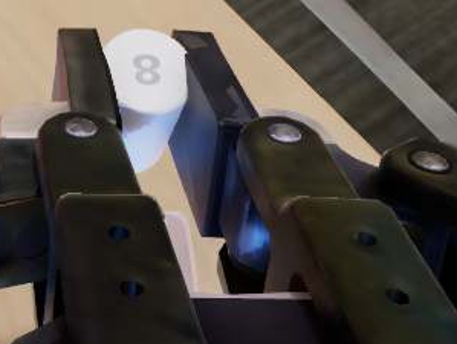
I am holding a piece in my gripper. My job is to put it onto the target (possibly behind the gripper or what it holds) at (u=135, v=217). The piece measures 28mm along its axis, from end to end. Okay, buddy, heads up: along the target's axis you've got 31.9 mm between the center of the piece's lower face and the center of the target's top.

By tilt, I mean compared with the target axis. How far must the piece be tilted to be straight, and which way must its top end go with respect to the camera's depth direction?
5.2 degrees, top end away from the camera
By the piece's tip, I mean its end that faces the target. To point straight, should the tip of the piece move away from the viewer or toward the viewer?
toward
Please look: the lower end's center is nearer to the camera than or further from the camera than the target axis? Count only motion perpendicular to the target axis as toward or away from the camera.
further
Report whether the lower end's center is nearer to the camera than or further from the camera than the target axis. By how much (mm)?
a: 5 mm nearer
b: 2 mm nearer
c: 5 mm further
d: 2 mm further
c
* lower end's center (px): (122, 132)
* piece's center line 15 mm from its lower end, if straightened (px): (117, 95)
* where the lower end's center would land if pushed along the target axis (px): (130, 197)
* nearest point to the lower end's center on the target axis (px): (128, 154)
